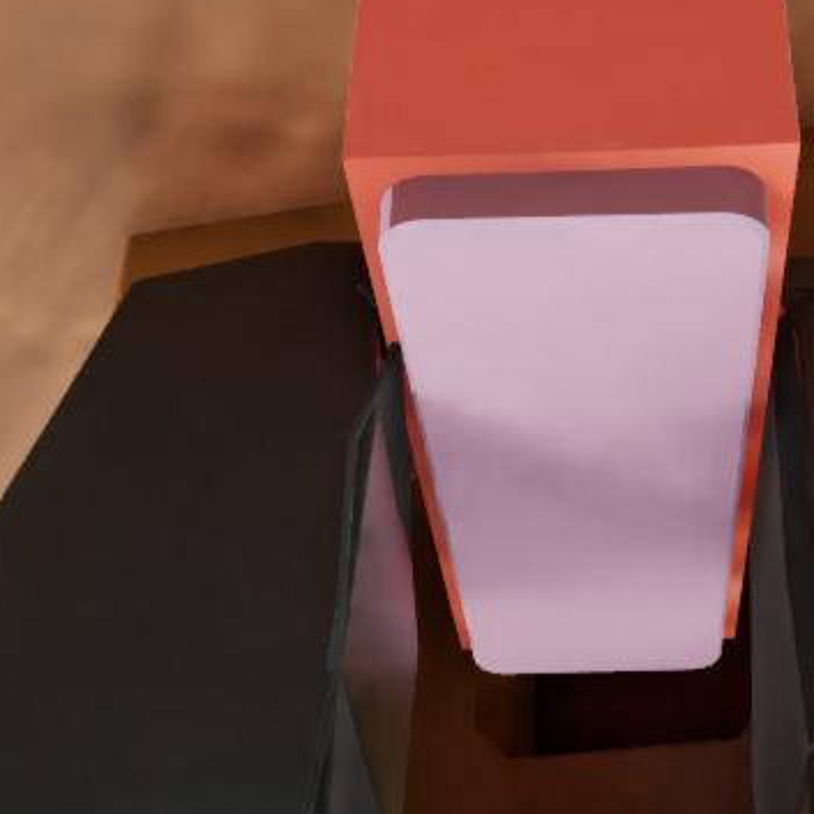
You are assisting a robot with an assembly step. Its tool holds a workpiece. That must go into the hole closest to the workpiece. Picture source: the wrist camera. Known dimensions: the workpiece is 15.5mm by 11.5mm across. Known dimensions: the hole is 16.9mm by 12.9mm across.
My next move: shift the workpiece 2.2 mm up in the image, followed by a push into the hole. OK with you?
No. That move goes the wrong way. Tilt the workpiece's back end 13° left, pivoting on its leading end. Shift the workpiece 2.2 mm down in the image. Then slide it straight in.
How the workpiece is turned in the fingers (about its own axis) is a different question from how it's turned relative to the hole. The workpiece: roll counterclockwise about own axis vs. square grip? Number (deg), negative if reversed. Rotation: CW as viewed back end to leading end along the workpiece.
1
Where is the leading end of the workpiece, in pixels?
(597,579)
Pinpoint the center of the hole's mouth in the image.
(613,635)
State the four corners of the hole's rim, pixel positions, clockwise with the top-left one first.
(479,544), (747,514), (763,736), (472,762)
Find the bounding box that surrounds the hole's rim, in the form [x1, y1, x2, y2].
[472, 514, 763, 762]
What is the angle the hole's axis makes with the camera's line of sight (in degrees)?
23
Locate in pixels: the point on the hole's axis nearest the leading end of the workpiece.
(599,617)
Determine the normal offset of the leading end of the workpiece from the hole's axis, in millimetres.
2.2
